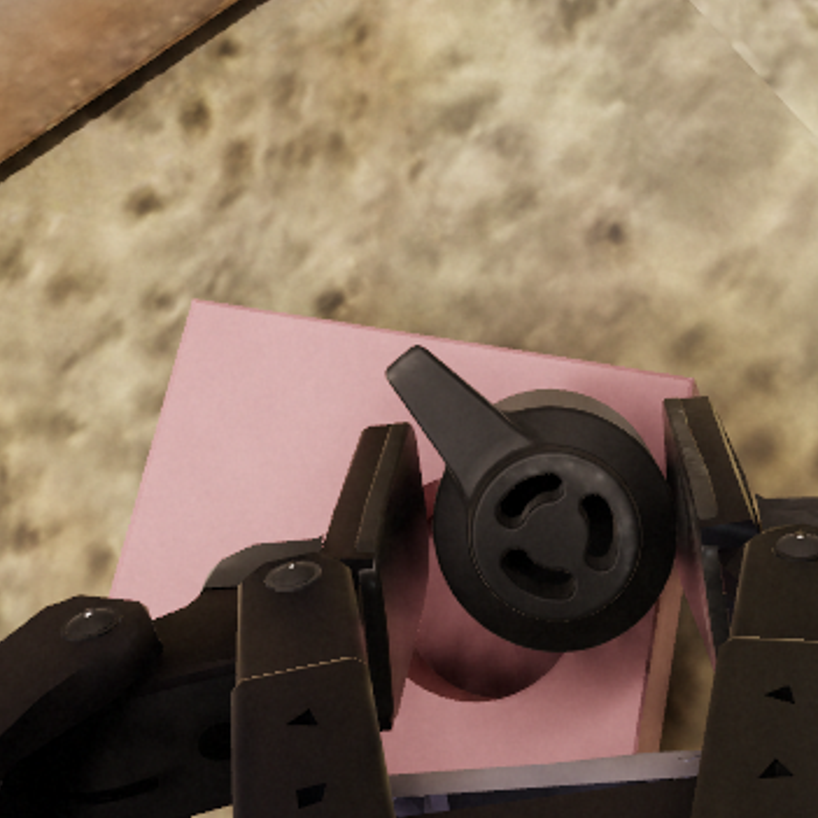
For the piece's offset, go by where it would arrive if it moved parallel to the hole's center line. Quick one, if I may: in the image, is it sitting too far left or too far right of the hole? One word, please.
right

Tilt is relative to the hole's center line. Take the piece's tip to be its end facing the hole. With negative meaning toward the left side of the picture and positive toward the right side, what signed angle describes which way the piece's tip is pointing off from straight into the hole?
-11°

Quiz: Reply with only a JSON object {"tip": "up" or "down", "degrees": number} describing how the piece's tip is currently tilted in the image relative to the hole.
{"tip": "up", "degrees": 14}

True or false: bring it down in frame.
True

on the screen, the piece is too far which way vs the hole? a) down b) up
b

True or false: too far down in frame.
False
